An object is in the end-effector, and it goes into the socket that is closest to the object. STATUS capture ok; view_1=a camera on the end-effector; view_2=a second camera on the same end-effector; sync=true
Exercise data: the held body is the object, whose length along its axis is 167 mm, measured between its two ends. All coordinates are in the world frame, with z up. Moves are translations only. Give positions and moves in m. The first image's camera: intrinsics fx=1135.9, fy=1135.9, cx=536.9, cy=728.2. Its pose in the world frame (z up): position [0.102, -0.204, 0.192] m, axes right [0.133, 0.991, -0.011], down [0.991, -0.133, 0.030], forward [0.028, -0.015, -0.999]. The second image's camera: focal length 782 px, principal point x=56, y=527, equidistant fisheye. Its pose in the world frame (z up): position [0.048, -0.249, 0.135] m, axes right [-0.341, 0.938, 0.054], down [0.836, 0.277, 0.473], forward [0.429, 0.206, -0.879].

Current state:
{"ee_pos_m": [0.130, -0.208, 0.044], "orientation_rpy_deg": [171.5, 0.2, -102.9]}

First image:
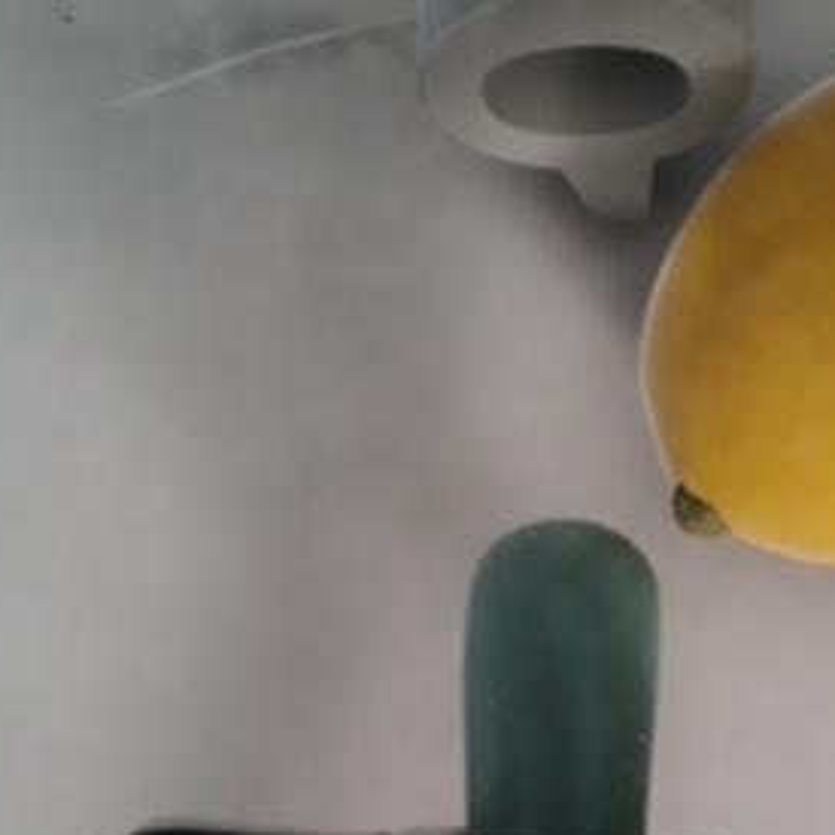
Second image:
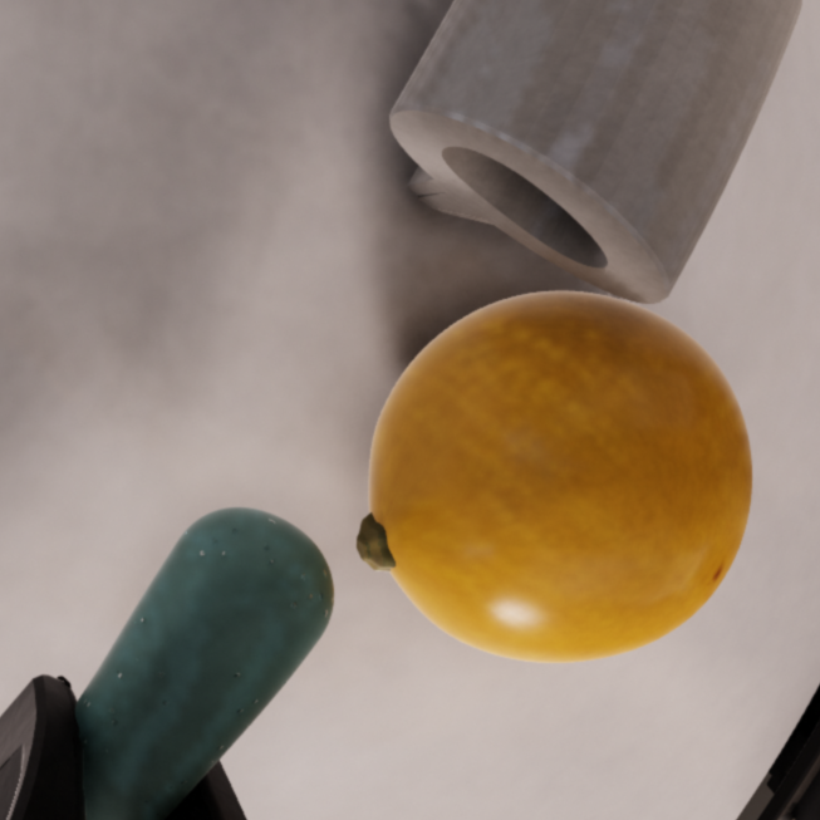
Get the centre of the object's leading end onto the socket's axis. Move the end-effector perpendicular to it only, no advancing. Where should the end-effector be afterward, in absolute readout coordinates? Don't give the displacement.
[0.130, -0.206, 0.046]
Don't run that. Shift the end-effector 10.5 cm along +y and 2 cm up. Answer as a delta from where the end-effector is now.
[0.000, 0.105, 0.020]
